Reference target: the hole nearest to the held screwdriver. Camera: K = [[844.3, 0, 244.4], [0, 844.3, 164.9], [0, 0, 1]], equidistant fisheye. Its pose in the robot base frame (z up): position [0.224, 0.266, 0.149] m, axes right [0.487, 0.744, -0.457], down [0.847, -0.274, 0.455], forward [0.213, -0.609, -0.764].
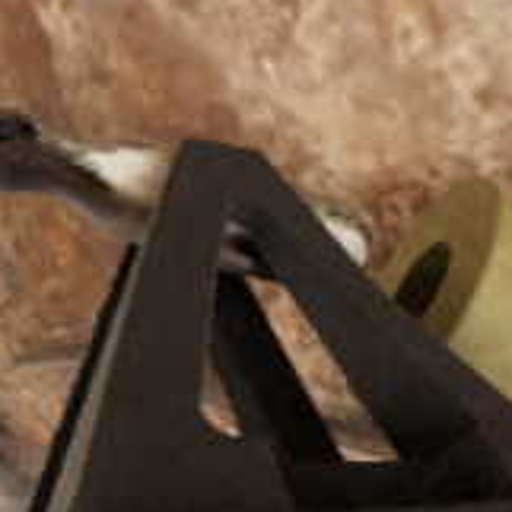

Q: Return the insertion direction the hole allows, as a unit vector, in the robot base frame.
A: [0.87, 0.44, -0.24]
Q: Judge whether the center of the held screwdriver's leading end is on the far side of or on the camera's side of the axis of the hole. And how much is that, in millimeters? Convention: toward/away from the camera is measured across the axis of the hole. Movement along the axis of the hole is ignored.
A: 4.3 mm to the far side
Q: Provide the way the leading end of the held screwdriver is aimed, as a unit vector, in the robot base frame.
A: [0.74, 0.46, -0.48]
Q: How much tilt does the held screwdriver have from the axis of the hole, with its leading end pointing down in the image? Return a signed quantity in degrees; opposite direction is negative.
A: -13
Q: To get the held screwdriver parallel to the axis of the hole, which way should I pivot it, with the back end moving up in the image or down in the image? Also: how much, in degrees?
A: 13° up
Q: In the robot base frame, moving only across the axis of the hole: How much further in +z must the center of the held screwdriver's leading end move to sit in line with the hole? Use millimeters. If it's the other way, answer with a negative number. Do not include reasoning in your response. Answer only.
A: +3.2
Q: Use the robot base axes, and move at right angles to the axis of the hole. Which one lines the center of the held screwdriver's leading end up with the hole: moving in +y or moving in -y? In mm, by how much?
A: 2.8 mm +y
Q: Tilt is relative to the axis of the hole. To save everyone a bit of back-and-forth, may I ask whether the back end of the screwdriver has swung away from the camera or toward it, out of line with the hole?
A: Toward
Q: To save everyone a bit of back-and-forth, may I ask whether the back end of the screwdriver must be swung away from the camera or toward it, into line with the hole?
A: Away
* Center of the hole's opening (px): (417, 288)
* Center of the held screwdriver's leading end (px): (359, 254)
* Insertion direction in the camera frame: [0.86, 0.50, 0.10]
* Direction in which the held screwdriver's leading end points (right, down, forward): [0.93, 0.28, 0.25]
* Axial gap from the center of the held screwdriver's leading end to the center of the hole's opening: 11.4 mm
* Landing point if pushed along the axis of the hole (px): (410, 283)
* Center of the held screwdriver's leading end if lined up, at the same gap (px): (364, 257)
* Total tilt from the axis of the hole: 16°
